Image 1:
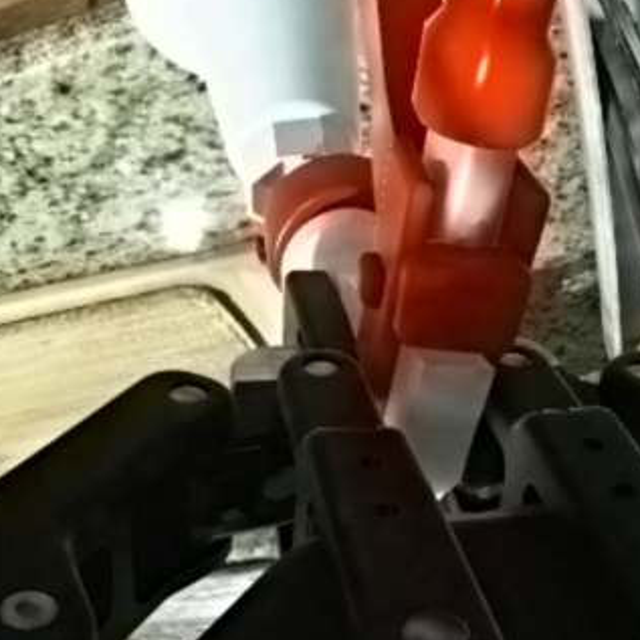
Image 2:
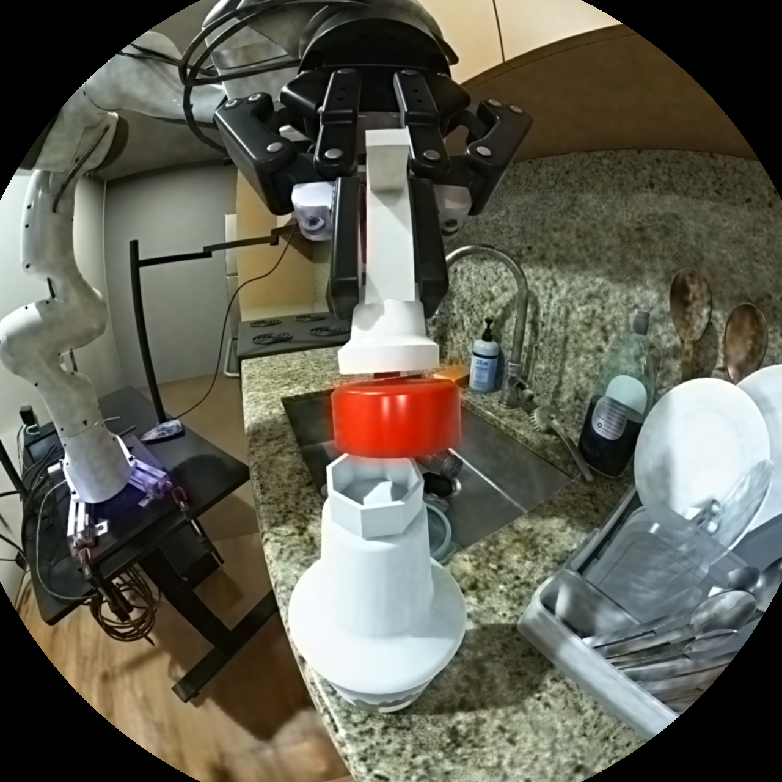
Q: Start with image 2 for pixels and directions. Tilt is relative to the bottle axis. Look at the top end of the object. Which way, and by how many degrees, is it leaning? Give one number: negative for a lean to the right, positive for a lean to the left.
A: +4.1°
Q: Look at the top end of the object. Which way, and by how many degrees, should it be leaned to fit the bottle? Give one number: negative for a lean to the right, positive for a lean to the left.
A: -4.1°
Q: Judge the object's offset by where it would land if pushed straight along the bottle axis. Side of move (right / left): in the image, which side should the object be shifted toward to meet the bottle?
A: Left
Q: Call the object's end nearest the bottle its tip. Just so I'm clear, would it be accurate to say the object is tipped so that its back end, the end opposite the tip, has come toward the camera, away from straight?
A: No
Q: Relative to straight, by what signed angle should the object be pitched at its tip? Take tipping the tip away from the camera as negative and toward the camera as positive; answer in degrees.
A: -19.2°
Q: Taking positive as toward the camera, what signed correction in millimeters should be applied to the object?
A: +2.6 mm
